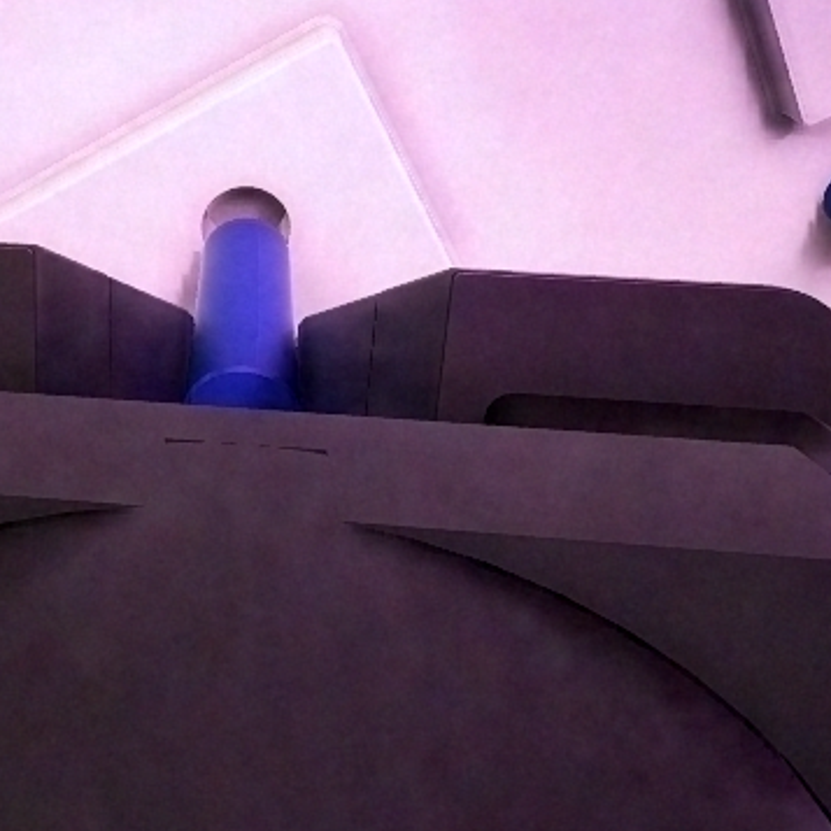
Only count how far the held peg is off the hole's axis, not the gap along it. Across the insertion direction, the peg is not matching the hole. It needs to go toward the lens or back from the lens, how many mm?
Toward the lens, 2 mm.
